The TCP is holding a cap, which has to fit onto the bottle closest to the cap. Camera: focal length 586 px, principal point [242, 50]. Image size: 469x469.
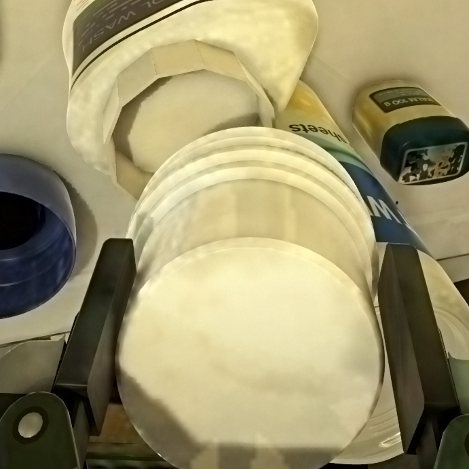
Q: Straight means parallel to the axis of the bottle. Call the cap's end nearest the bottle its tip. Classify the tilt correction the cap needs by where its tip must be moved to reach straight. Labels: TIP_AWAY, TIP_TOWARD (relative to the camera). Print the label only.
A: TIP_TOWARD

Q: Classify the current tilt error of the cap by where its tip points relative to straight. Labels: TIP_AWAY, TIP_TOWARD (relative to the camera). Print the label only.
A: TIP_AWAY

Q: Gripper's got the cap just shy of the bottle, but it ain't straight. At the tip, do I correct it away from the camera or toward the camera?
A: Toward

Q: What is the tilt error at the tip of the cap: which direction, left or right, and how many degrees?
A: Right, 9°

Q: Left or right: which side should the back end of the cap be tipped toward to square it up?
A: Right

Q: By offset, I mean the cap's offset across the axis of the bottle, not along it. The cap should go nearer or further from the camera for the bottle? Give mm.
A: Nearer, 12.2 mm.

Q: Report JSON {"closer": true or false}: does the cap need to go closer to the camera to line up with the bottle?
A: {"closer": true}

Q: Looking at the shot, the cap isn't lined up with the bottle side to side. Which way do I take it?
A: Left

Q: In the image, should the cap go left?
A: Yes

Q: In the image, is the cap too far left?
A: No
